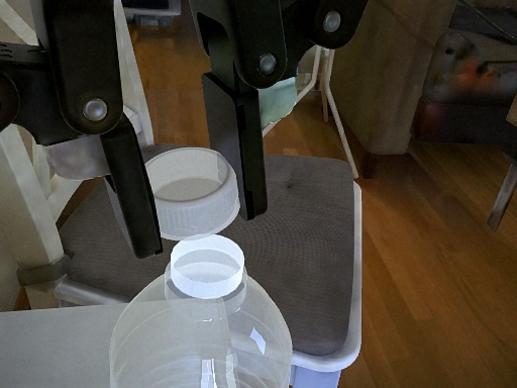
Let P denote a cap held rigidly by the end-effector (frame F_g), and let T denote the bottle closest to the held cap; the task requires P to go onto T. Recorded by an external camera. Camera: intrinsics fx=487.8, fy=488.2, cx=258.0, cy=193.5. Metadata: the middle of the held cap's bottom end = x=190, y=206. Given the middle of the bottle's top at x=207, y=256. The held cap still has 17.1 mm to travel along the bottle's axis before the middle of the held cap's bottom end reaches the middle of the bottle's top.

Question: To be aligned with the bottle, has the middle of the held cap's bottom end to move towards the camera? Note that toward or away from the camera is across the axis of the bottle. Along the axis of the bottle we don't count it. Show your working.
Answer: Lower end at x=190, y=206, bottle at x=207, y=256
Gap along the axis ≈ 17.1 mm
Pushed straight on, it lands at x=189, y=252
Its miss has a component of 3.2 px away from the camera
Scale that way ≈ 2.23 px/mm
Offset = 3.2 / 2.23 = 1.4 mm
Answer: yes

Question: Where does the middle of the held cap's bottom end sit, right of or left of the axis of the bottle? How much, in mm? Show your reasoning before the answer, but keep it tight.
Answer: Lower end at x=190, y=206, bottle at x=207, y=256
Gap along the axis ≈ 17.1 mm
Pushed straight on, it lands at x=189, y=252
Its miss has a component of 19.0 px left
Scale that way ≈ 3.37 px/mm
Offset = 19.0 / 3.37 = 5.6 mm
Answer: left, 5.6 mm

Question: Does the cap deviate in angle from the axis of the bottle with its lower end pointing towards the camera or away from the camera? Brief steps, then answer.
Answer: Lower end at x=190, y=206
10 mm back along its center line: x=186, y=177
If it were straight, that would be at x=191, y=175
The difference has a component of 1.8 px towards the camera
At about 2.0 px/mm, that's 1.8 / 2.0 = 0.9 mm
Its upper end leans asin(0.9 / 10) = 5° that way, so its lower end points away from the camera
Answer: away
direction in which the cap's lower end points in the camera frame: [0.03, 0.77, 0.64]
